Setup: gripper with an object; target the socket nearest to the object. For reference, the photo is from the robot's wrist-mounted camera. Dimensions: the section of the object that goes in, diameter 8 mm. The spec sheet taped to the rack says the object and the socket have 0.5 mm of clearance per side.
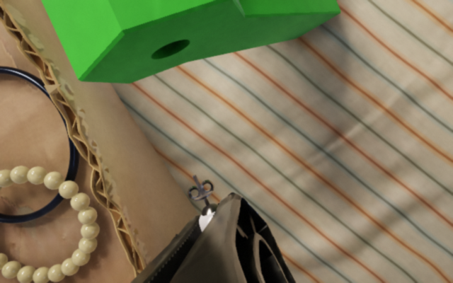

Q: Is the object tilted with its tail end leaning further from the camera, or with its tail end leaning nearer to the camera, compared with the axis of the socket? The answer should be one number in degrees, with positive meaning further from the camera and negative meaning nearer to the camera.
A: 4
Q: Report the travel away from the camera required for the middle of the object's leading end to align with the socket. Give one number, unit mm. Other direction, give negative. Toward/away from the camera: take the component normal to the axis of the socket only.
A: -4.1
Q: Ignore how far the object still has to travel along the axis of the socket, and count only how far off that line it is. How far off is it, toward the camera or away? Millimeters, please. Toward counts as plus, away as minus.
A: -4.1 mm
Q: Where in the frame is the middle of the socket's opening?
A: [170, 49]
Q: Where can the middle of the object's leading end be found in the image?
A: [193, 174]
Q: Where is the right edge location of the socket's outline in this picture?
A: [190, 41]
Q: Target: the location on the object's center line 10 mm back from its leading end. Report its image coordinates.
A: [211, 212]
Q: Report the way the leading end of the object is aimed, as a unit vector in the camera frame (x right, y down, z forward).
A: [-0.41, -0.90, -0.13]
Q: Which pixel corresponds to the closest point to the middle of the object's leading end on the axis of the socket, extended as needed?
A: [221, 164]
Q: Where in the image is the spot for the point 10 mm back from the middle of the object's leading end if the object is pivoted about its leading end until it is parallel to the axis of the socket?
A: [211, 214]
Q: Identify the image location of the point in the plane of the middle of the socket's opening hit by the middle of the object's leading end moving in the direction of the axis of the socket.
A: [144, 65]
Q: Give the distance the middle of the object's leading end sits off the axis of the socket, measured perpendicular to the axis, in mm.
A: 7.8 mm
